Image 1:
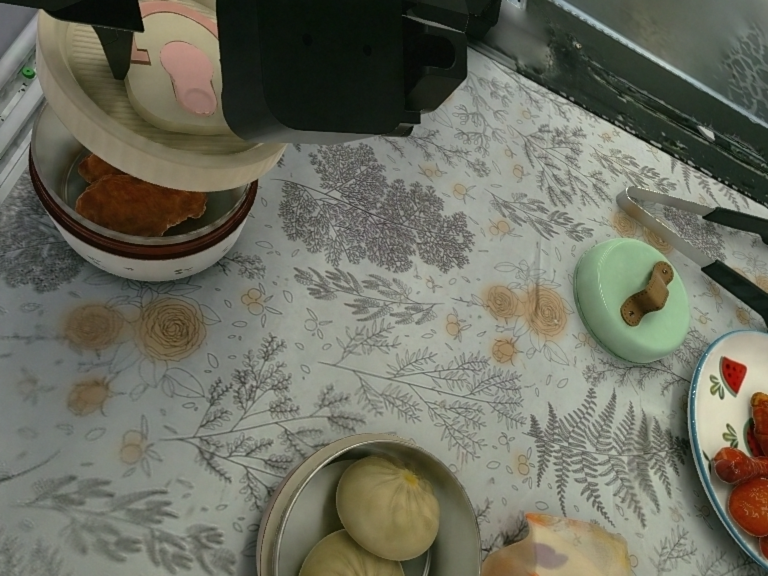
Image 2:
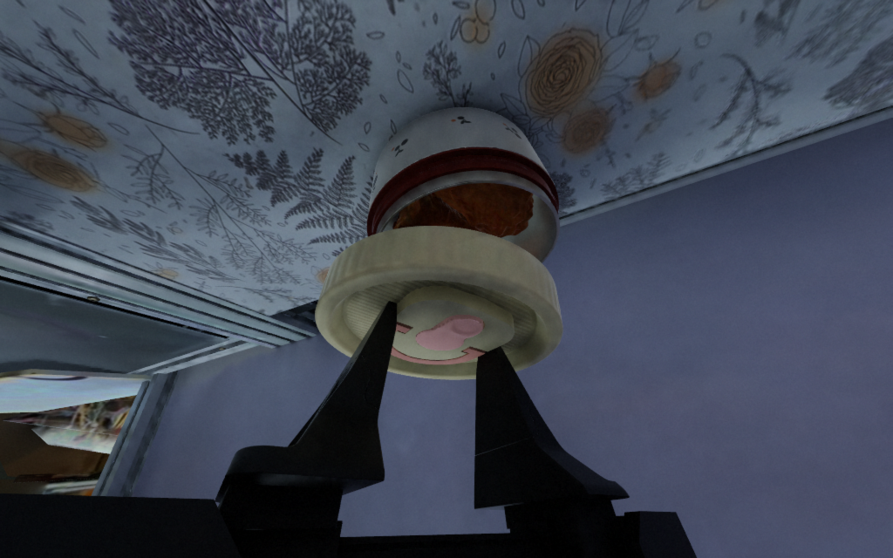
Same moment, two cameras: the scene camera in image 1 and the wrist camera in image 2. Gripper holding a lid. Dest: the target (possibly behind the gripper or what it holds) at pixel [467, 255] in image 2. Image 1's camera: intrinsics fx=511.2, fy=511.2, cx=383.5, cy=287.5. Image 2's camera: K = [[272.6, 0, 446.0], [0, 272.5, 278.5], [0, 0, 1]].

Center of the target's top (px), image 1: (151, 146)
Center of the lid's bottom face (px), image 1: (178, 87)
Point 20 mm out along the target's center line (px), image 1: (149, 124)
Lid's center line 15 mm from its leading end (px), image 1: (184, 67)
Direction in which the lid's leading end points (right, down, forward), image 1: [-0.52, 0.36, 0.78]
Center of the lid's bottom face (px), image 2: (440, 308)
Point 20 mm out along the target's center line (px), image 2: (472, 283)
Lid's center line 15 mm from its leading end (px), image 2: (438, 333)
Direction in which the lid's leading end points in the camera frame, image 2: [0.05, -0.80, 0.60]
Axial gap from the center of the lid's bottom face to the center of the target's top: 33 mm
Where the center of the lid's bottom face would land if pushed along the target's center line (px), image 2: (435, 258)
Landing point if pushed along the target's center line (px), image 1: (177, 127)

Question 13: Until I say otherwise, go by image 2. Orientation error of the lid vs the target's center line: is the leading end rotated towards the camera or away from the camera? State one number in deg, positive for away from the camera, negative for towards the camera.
6

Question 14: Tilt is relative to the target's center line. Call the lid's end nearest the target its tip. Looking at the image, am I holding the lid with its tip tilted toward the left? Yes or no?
No

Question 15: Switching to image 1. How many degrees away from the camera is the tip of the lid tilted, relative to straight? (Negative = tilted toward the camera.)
-3°

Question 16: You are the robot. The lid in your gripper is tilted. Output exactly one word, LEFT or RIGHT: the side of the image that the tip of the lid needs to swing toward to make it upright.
RIGHT

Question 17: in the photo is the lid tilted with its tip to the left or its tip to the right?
left
